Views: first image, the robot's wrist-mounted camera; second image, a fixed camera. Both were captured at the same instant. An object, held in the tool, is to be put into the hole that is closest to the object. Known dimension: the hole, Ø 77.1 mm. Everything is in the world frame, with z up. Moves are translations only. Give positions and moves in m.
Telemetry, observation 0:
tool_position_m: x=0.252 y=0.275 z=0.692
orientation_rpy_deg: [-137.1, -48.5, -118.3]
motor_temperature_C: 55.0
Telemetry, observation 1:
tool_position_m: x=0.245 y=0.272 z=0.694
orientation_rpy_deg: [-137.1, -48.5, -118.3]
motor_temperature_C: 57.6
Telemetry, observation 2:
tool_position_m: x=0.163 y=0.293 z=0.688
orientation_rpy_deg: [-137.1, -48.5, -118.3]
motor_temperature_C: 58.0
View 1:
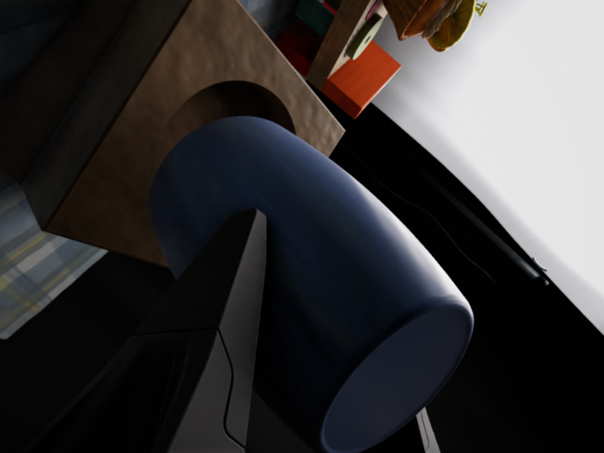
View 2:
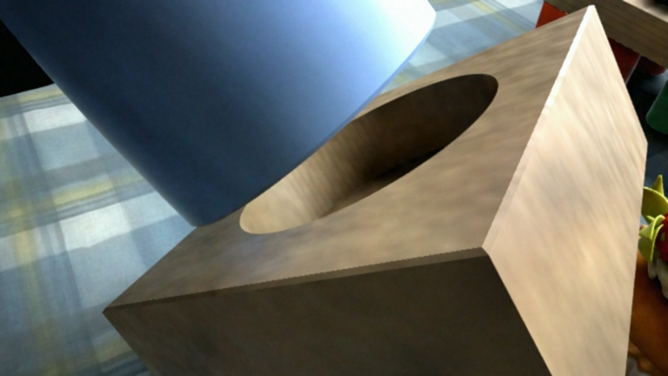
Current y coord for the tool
0.293

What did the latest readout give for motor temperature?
58.0 C
